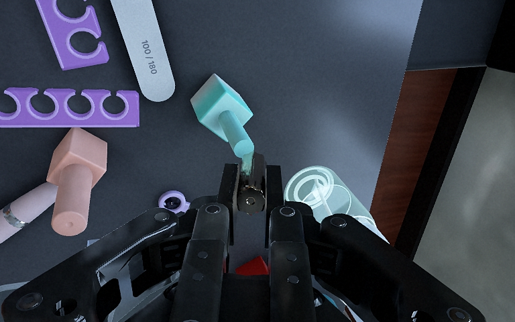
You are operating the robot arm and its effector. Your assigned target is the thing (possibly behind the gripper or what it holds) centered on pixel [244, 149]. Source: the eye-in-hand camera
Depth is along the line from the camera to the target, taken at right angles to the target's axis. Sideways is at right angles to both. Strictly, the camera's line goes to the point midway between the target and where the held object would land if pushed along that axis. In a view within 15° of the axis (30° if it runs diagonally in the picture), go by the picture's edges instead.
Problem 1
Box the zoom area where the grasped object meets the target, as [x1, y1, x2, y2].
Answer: [200, 120, 310, 230]
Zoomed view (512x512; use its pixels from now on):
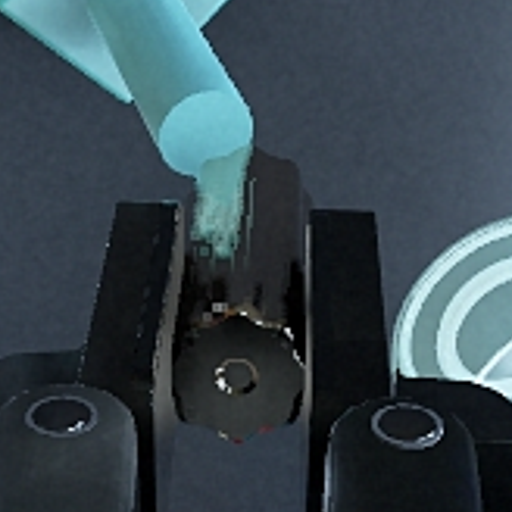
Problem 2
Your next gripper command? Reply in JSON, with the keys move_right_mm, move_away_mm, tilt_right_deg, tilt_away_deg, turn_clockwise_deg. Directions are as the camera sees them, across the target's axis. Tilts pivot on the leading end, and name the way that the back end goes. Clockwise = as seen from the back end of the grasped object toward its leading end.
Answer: {"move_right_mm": -0.3, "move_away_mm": -6.4, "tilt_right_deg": 12, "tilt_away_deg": 18, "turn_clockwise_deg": 0}
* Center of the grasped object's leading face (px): (249, 206)
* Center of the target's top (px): (206, 134)
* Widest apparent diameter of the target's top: 97 px
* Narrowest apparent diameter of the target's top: 81 px
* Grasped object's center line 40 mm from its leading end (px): (238, 355)
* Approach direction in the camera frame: [-0.30, -0.51, 0.81]
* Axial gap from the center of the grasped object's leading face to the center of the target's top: 8.2 mm
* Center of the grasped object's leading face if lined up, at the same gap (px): (225, 168)
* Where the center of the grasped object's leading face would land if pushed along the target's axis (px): (229, 171)
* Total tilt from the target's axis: 21°
